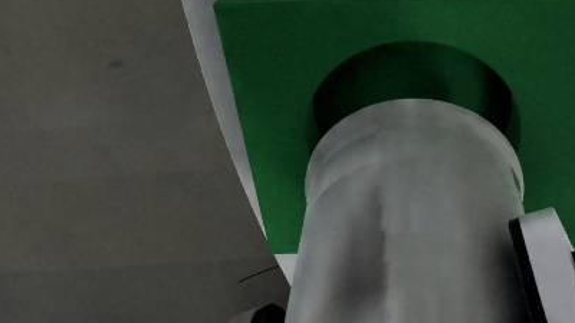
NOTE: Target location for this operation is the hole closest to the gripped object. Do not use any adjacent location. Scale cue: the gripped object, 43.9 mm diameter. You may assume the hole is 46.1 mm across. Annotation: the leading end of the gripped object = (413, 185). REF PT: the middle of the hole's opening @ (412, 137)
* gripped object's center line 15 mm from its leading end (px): (414, 241)
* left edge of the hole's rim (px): (305, 138)
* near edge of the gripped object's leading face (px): (411, 95)
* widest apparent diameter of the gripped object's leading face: 214 px
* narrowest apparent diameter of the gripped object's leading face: 164 px
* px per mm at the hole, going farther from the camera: 3.8
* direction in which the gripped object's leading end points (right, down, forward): [0.03, -0.48, 0.87]
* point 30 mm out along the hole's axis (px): (414, 244)
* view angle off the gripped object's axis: 42°
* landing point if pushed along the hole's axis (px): (412, 160)
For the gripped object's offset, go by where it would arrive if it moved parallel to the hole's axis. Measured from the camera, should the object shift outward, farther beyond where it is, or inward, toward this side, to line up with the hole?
Inward
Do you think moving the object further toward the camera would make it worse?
No
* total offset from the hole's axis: 6.2 mm
